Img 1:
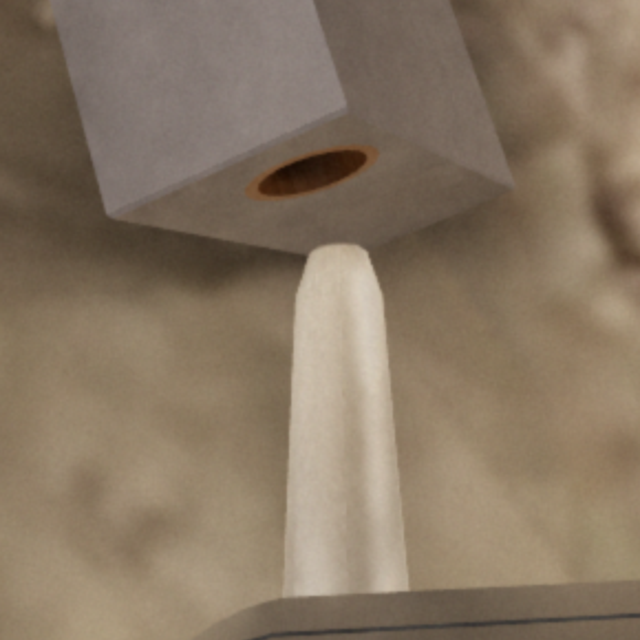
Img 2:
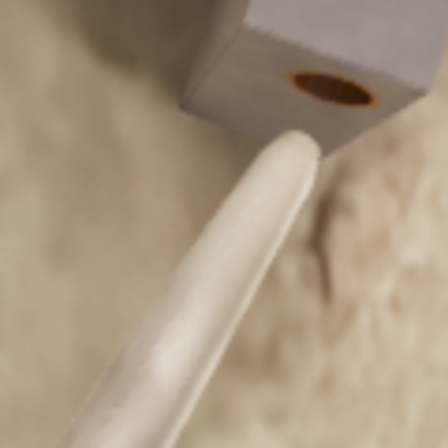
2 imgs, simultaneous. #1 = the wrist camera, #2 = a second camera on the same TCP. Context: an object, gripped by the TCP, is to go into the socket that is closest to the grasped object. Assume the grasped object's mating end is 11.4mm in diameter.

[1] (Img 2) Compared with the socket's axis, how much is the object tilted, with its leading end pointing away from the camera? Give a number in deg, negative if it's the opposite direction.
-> 9

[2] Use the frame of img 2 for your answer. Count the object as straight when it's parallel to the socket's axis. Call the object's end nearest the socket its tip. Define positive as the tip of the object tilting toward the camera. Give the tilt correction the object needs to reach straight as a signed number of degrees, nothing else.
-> 9

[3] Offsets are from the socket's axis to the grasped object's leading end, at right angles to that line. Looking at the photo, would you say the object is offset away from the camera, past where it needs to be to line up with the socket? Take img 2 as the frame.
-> Yes

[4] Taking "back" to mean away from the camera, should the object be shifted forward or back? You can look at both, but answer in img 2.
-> forward

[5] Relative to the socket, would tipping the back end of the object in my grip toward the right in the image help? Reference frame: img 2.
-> Yes

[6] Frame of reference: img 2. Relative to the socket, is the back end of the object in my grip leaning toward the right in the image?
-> No

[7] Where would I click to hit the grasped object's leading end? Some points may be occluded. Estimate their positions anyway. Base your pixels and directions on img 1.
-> (338, 248)

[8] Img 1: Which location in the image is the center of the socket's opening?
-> (312, 173)

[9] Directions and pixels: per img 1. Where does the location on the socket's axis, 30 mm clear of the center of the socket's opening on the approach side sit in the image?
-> (397, 443)

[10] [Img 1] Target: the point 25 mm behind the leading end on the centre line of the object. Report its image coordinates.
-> (342, 484)

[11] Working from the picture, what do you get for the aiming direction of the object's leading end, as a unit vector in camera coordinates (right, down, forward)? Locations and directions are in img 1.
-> [-0.05, -0.96, 0.28]

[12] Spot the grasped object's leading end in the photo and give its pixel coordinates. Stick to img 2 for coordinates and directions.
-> (303, 140)

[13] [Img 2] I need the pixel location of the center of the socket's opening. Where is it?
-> (332, 89)

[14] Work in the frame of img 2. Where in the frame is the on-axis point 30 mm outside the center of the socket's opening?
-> (272, 277)

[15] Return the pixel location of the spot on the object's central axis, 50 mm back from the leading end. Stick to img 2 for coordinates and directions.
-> (130, 417)

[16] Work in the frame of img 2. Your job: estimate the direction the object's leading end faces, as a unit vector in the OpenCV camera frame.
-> [0.53, -0.82, 0.23]

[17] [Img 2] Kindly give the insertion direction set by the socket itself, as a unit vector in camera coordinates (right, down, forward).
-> [0.31, -0.94, 0.11]

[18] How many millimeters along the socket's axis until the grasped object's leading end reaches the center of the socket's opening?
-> 7.9 mm

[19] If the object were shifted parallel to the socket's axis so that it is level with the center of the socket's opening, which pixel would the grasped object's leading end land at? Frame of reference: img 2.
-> (319, 92)

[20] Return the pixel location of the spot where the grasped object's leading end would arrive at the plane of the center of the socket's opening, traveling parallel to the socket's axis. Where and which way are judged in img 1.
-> (317, 182)
